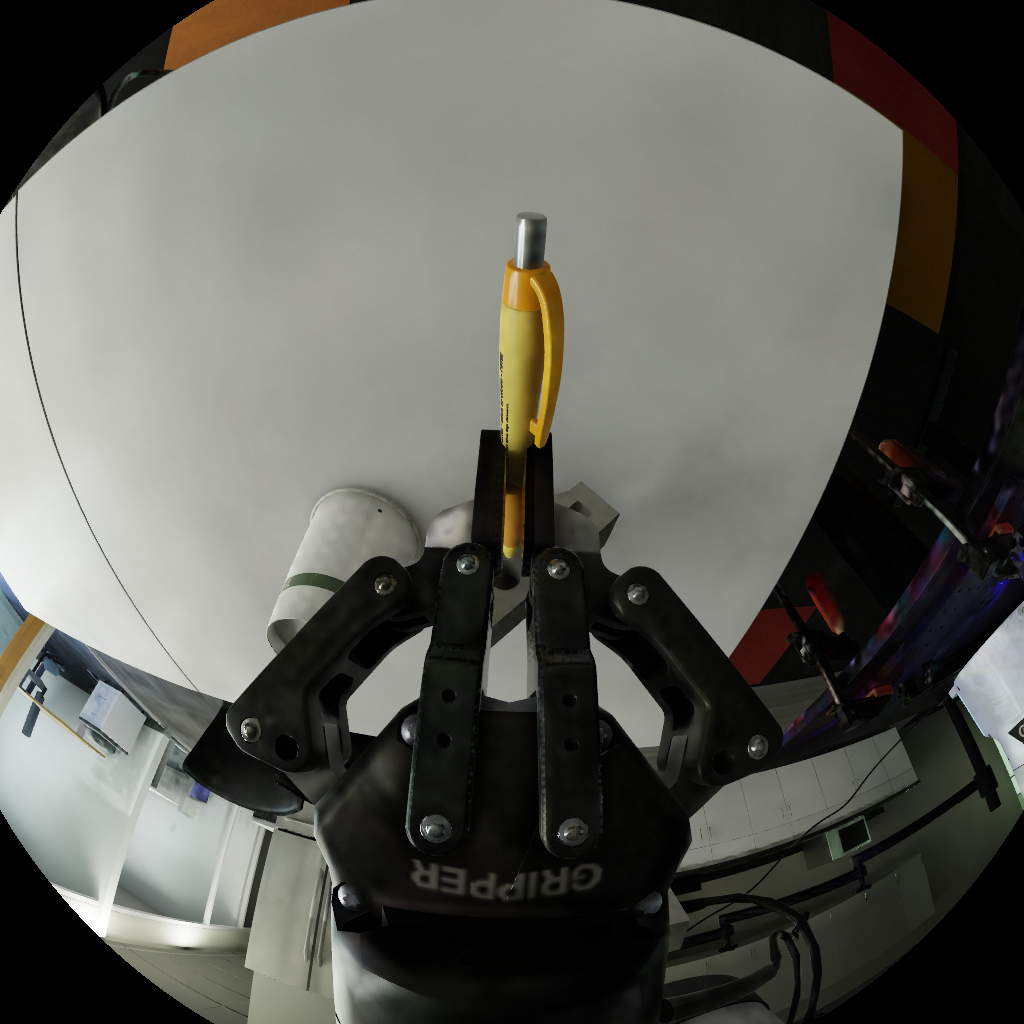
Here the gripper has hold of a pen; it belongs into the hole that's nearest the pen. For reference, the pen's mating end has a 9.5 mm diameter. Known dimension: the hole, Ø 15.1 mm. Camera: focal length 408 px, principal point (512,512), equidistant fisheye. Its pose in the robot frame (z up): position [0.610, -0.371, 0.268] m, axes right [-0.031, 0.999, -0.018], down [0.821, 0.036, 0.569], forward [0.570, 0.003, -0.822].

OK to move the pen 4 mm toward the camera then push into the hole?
Yes. It's already straight, so go ahead.
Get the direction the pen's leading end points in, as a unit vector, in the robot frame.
[0.92, -0.01, -0.40]
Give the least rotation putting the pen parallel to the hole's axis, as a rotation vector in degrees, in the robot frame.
[0, 0, 1]
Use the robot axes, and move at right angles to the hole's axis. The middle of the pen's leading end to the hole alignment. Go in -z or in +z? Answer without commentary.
+z
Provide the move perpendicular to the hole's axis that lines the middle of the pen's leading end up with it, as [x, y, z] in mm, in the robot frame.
[1.8, -1.9, 4.1]
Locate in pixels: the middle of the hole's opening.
(504,574)
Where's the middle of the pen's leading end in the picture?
(509,554)
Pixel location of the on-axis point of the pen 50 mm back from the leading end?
(513,489)
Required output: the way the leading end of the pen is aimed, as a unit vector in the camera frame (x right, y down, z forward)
[-0.03, 0.52, 0.85]
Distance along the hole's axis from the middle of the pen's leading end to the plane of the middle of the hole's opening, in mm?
13 mm
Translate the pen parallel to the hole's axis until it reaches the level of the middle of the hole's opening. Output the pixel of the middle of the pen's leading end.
(509,566)
